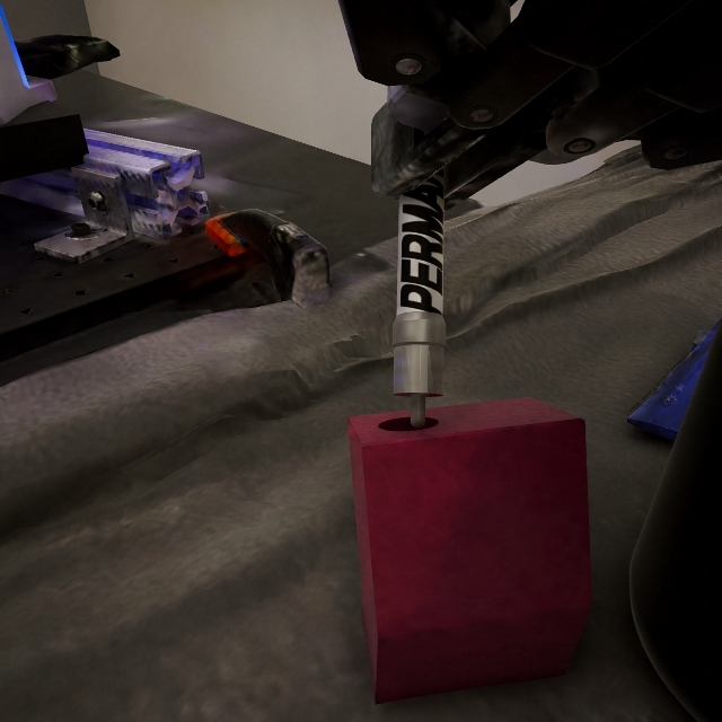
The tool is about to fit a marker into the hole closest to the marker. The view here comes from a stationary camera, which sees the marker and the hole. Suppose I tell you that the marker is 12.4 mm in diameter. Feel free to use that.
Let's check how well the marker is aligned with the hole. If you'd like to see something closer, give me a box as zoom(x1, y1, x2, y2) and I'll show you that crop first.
zoom(280, 240, 520, 480)
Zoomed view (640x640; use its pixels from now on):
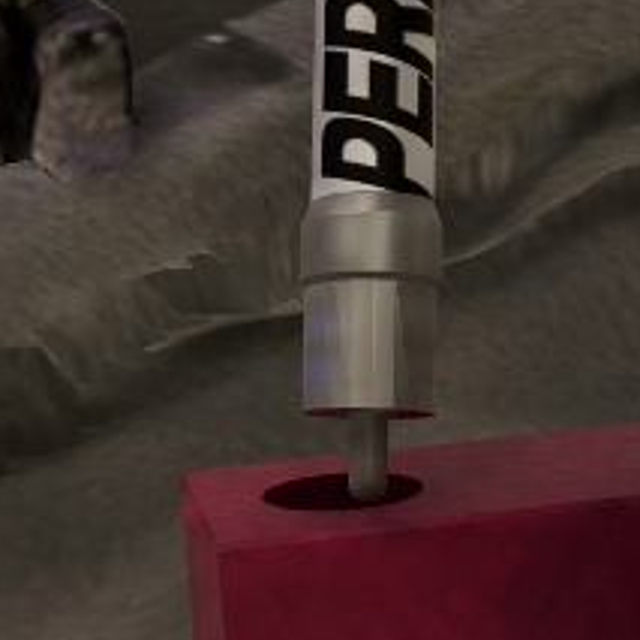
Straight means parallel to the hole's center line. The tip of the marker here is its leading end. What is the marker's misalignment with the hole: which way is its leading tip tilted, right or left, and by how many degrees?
Left, 5 degrees
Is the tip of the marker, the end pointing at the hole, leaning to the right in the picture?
No
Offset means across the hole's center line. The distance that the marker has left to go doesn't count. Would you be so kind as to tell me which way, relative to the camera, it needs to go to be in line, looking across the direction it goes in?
Away from the camera
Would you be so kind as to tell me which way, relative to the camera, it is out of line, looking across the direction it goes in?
Toward the camera
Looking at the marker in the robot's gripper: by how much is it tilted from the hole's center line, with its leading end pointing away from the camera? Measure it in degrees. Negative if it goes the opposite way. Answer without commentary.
-16
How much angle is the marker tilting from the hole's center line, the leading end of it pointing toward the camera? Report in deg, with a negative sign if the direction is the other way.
16
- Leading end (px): (367, 502)
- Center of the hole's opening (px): (342, 491)
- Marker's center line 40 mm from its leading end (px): (374, 50)
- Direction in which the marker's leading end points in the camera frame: [-0.03, 0.99, -0.14]
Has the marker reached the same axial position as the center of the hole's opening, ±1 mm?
Yes
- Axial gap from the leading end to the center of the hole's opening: 0.0 mm
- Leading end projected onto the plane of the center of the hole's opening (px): (367, 502)
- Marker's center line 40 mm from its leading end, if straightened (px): (333, 29)
